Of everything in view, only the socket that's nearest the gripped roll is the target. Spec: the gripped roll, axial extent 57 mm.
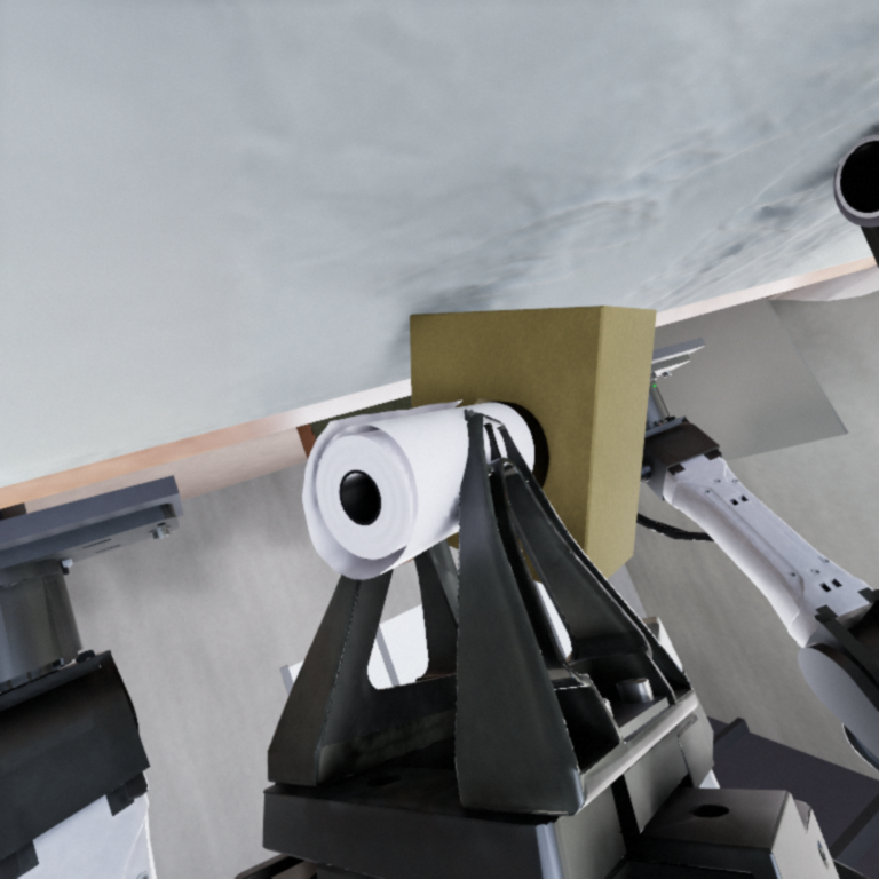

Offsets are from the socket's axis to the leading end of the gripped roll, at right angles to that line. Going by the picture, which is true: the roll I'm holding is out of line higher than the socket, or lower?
higher
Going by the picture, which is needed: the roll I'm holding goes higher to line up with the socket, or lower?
lower
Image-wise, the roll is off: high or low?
High
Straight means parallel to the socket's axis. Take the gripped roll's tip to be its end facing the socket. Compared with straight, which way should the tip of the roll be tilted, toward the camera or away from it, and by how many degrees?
Toward the camera, 10°
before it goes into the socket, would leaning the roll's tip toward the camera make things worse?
no
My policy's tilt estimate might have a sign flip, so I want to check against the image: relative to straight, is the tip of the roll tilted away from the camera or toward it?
The tip is tilted away from the camera.
